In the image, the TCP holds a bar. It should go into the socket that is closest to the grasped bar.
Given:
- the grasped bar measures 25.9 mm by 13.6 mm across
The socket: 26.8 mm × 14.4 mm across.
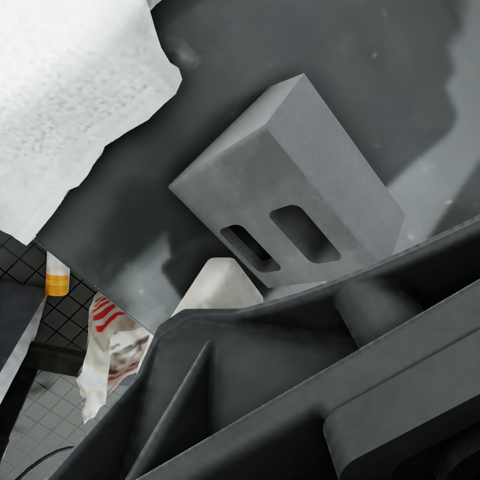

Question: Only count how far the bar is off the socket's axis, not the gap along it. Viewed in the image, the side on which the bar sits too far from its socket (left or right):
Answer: Right
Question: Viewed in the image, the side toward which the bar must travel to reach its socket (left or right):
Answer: Left
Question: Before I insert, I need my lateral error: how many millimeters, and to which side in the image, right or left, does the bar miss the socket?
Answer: 1.7 mm, right
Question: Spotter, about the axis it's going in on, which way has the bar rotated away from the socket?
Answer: Clockwise
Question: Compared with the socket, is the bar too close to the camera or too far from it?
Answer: Too far
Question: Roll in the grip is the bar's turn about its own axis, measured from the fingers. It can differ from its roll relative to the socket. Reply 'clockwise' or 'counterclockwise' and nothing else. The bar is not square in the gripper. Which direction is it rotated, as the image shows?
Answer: clockwise
